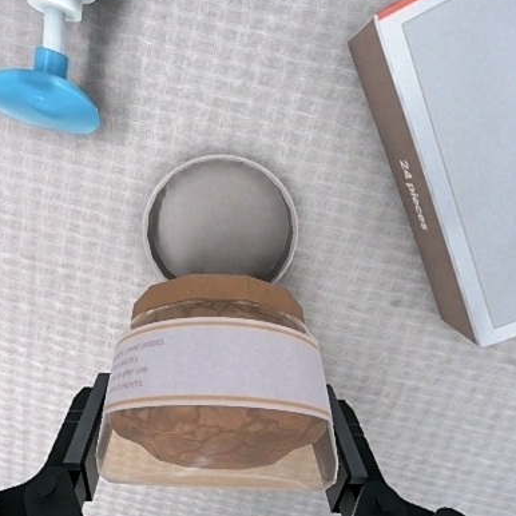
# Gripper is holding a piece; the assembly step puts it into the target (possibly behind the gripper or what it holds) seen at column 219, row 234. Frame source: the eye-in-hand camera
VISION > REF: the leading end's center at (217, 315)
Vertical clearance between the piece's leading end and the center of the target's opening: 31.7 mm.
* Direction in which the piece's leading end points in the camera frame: [0.03, -0.81, 0.59]
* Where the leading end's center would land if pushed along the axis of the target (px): (218, 289)
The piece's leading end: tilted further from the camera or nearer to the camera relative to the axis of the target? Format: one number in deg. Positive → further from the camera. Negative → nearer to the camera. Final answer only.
-39
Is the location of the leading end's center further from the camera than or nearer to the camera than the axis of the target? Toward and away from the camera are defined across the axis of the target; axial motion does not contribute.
Further
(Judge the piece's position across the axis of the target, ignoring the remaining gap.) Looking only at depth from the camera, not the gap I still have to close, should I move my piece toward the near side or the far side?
Toward the near side.
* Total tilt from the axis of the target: 39 degrees
